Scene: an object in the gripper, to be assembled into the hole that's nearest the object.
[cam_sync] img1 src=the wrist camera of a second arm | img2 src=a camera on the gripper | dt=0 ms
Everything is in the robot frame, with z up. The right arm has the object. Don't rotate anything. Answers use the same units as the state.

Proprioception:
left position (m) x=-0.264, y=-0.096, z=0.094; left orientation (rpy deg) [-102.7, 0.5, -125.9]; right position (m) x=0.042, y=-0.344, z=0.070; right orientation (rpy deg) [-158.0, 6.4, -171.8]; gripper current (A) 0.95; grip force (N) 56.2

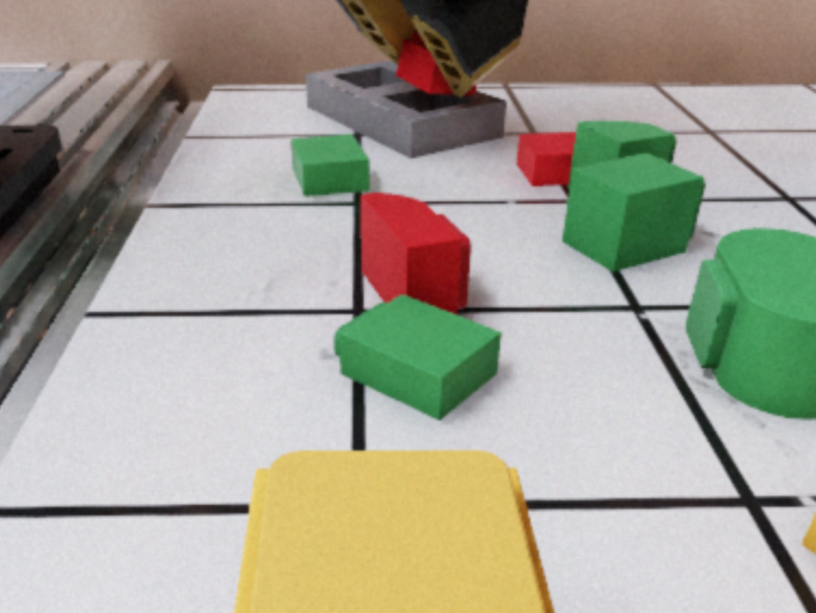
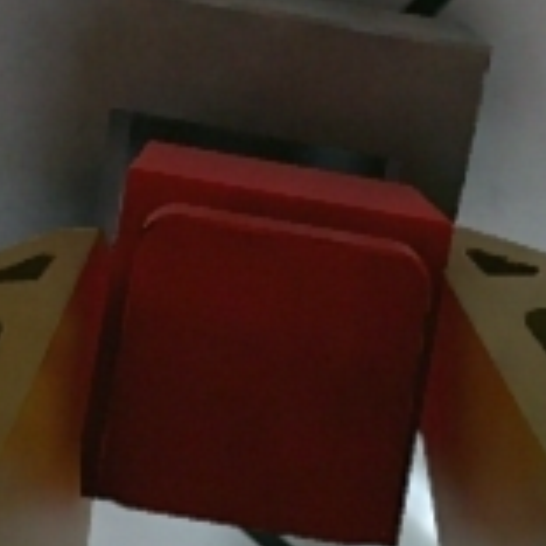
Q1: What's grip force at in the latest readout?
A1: 56.2 N
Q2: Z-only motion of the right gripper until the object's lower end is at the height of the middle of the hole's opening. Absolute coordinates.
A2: x=0.042, y=-0.344, z=0.062
